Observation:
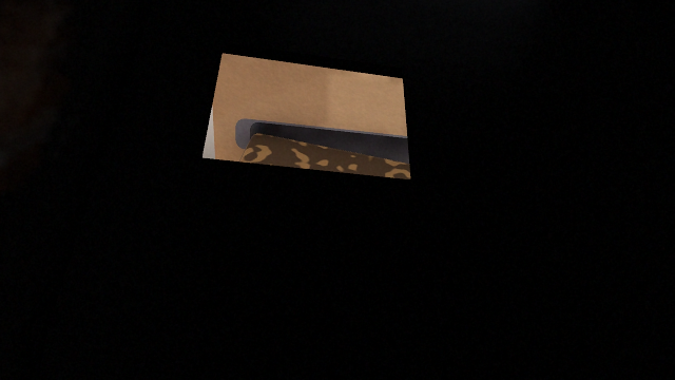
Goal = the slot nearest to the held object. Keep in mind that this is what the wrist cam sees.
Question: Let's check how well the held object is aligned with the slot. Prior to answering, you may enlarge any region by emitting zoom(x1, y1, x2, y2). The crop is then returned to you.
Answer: zoom(190, 20, 480, 310)
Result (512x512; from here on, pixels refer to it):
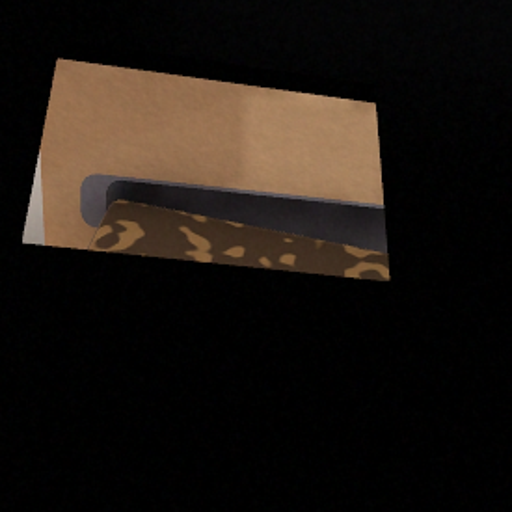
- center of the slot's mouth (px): (267, 219)

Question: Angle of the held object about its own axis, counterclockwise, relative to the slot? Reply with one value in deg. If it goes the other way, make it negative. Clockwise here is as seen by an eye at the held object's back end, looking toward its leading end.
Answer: 0

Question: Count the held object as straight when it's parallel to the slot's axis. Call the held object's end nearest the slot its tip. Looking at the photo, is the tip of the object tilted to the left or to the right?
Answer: To the right.
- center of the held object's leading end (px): (267, 243)
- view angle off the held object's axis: 37°

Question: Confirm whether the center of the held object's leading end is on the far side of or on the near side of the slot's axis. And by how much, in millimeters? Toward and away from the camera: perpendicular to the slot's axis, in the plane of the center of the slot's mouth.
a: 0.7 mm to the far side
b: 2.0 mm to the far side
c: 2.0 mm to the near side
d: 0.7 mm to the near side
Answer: b

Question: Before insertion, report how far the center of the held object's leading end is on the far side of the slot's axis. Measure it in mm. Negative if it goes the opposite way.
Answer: 2.0
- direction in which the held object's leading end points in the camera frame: [0.15, -0.65, 0.75]
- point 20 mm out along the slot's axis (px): (269, 269)
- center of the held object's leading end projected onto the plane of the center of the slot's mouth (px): (267, 226)
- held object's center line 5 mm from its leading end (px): (264, 255)
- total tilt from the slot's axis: 9°
